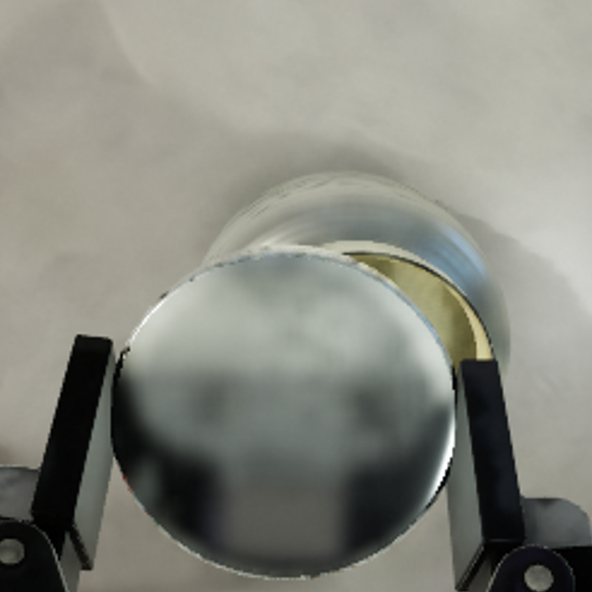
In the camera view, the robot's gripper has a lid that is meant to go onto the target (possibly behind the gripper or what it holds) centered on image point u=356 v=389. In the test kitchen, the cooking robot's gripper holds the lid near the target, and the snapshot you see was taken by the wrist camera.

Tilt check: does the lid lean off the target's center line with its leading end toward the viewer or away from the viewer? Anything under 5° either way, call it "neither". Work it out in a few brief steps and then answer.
If it were straight, the lid would be seen about 22° from end-on
It's seen about 15° from end-on
Its tail end leans 22 - 15 = 7° toward the viewer, so its leading end points away from the viewer
Answer: away

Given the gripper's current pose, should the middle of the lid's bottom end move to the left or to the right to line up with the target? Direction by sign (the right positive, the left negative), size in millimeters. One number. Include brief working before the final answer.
Leading end at (285, 407), target at (356, 389)
Gap along the axis ≈ 11.2 mm
Pushed straight on, it lands at (285, 387)
Its miss has a component of 70.5 px to the left
Scale that way ≈ 4.89 px/mm
Offset = 70.5 / 4.89 = 14.4 mm
Answer: 14.4

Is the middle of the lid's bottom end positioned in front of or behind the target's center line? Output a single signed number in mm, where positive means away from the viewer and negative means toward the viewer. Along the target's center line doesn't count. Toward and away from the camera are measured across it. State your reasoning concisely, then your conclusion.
Leading end at (285, 407), target at (356, 389)
Gap along the axis ≈ 11.2 mm
Pushed straight on, it lands at (285, 387)
Its miss has a component of 9.4 px toward the viewer
Scale that way ≈ 4.46 px/mm
Offset = 9.4 / 4.46 = 2.1 mm
Answer: -2.1
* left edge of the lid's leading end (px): (122, 418)
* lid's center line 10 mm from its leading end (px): (284, 421)
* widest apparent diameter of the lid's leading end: 329 px
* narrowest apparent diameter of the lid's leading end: 309 px
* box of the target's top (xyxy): [213, 251, 494, 511]
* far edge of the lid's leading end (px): (302, 554)
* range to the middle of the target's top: 17.0 cm
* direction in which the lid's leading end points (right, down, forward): [-0.01, 0.13, 0.99]
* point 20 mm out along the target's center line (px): (365, 427)
